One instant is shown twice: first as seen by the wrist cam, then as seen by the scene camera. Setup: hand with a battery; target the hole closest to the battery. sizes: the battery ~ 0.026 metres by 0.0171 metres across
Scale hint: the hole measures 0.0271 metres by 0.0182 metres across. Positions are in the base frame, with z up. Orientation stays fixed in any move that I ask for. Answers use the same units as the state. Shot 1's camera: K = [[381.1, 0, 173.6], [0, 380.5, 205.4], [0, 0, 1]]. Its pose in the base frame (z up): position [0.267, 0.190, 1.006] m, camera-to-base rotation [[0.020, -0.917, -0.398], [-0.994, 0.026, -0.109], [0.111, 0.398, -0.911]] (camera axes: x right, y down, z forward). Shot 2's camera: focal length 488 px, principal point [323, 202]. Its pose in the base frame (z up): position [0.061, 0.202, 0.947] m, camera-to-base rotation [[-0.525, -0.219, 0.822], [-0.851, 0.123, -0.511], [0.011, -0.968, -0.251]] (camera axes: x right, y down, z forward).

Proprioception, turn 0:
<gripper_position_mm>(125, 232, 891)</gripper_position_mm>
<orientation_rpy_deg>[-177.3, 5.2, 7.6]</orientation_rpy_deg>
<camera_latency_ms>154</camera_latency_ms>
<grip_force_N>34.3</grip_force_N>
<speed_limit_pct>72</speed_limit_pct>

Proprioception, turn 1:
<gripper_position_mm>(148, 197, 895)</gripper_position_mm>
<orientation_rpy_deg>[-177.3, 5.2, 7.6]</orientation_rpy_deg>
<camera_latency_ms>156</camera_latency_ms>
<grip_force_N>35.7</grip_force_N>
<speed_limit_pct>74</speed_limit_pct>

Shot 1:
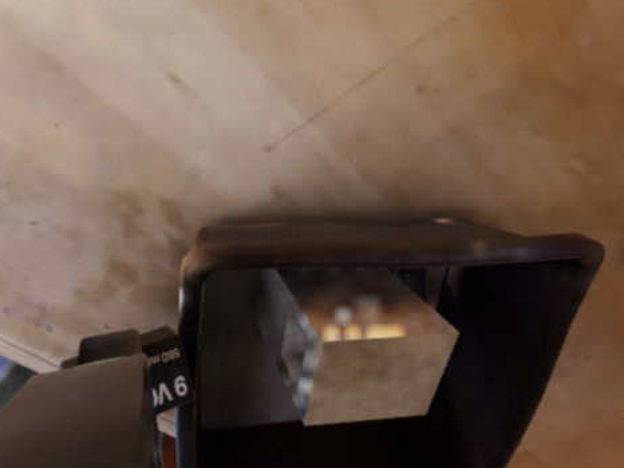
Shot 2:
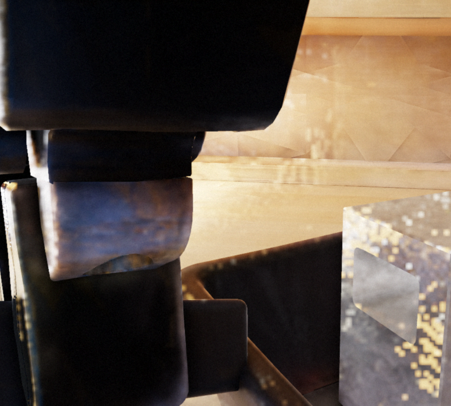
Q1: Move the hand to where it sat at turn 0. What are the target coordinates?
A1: (125, 232, 891)
